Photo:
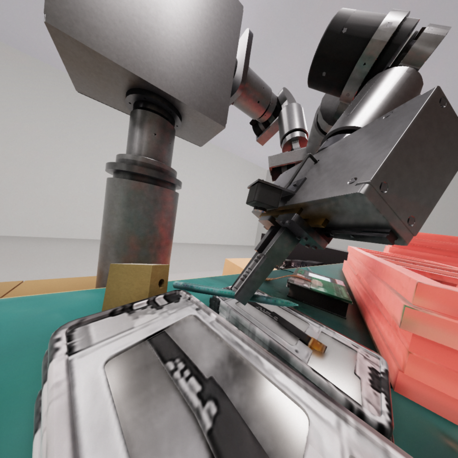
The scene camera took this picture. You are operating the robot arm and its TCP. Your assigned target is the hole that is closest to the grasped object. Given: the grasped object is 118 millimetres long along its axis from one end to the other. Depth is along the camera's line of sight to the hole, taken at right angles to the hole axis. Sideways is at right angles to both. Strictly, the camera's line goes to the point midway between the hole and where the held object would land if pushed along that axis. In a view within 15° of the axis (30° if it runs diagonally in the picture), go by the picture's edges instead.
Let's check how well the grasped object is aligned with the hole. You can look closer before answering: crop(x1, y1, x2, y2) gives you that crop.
crop(120, 230, 220, 330)
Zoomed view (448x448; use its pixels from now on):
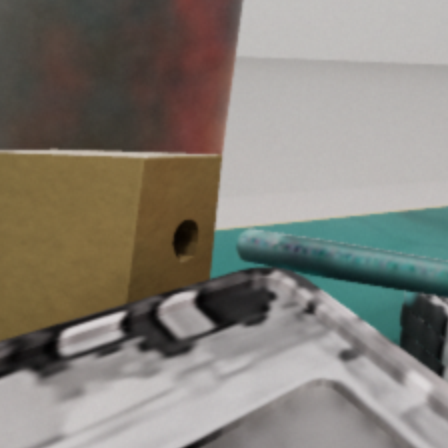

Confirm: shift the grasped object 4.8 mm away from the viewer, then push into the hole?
No. That move goes the wrong way. Tilt the grasped object's rear end 5° toward the top of the picture and 15° toward the viewer, pivoting on its leading end. Move the grasped object 4.8 mm toward the viewer. Then push it straight in.

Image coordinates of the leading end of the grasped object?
(240, 244)

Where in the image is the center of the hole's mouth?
(186, 240)

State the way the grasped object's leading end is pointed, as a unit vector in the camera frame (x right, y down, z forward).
[-0.99, -0.13, 0.08]

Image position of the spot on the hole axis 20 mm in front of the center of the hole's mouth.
(266, 246)

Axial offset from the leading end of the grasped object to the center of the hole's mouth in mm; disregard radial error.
10.2 mm

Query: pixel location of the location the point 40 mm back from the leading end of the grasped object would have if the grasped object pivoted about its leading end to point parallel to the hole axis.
(410, 257)

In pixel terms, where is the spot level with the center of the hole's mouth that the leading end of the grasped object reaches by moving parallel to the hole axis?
(201, 241)

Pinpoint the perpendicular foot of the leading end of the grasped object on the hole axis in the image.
(226, 243)

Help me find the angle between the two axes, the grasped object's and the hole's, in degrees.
16°

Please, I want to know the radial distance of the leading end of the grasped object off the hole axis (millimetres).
4.8 mm
